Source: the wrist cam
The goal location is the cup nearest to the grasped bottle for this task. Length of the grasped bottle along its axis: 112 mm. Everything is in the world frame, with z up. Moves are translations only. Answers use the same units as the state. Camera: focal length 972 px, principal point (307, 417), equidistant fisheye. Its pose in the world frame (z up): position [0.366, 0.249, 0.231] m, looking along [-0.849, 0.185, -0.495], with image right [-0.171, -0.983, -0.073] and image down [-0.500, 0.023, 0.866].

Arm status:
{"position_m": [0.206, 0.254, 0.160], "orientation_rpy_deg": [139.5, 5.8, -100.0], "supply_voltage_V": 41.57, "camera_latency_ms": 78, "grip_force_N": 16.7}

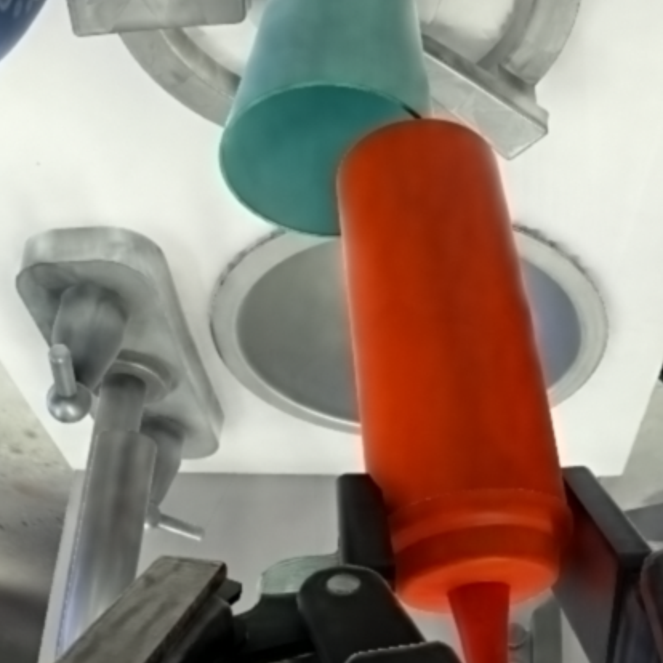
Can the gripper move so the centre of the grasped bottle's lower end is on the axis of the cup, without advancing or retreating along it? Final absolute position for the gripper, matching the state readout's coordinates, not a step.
[0.208, 0.273, 0.160]
